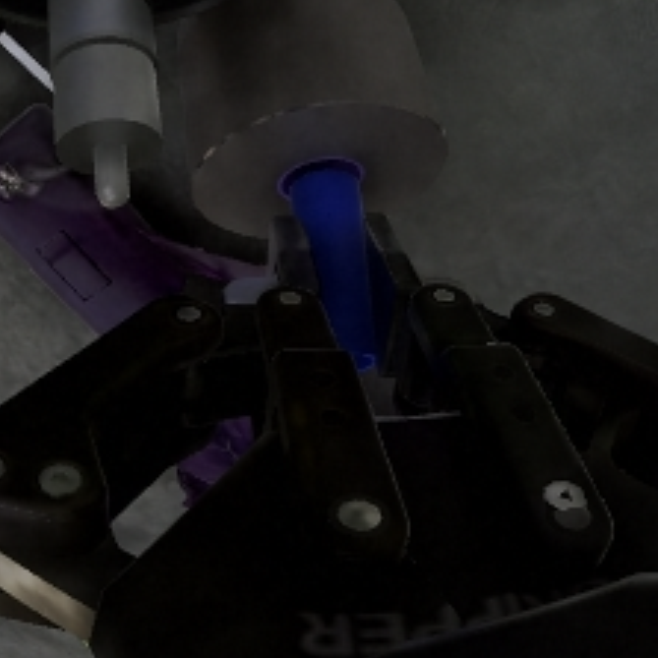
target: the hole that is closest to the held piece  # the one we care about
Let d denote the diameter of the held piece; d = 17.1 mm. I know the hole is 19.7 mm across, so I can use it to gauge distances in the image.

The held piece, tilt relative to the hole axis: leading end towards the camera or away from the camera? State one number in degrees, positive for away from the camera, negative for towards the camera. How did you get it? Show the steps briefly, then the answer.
If it were straight, the held piece would be seen about 62° from end-on
It's seen about 58° from end-on
Its tail end leans 62 - 58 = 4° towards the camera, so its leading end points away from the camera
Answer: 4

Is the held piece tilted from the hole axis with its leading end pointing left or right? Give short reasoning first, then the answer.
Leading end at [324, 188]
30 mm back along its center line: [336, 301]
If it were straight, that would be at [346, 303]
The difference has a component of 9.2 px left
At about 4.47 px/mm, that's 9.2 / 4.47 = 2.1 mm
Its tail end leans asin(2.1 / 30) = 4° that way, so its leading end points right
Answer: right

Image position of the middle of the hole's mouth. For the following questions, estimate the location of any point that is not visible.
[321, 181]

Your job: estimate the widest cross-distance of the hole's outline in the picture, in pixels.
80

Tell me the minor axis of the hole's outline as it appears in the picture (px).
39

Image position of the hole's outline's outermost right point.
[360, 173]

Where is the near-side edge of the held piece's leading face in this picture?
[320, 169]

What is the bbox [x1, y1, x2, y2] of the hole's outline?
[281, 159, 360, 200]

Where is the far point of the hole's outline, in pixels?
[324, 199]

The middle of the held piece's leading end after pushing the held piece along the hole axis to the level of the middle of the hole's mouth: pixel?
[322, 180]
